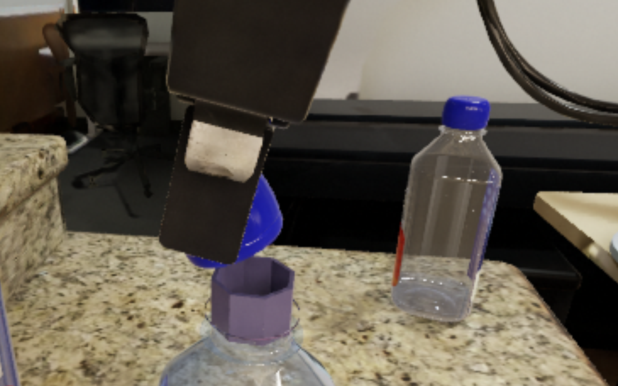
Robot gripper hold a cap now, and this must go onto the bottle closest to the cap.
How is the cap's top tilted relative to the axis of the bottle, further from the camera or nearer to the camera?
Further
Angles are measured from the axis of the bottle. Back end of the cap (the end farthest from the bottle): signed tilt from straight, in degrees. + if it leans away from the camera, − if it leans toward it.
3°
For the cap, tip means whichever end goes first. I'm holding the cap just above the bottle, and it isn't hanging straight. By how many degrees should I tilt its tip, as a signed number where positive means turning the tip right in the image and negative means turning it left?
-24°
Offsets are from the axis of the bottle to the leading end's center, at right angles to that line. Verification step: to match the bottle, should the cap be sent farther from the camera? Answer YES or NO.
NO
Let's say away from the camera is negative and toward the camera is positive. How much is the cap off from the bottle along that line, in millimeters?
-2.2 mm
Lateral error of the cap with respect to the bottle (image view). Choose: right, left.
Left
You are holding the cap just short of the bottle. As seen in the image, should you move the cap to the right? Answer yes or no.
Yes
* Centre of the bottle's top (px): (253, 275)
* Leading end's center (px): (236, 241)
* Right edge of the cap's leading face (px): (284, 224)
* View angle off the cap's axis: 68°
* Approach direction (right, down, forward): [0.02, 0.92, 0.40]
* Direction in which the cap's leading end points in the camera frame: [0.41, 0.86, 0.29]
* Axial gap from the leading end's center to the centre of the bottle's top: 10.2 mm
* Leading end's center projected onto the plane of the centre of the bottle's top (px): (236, 270)
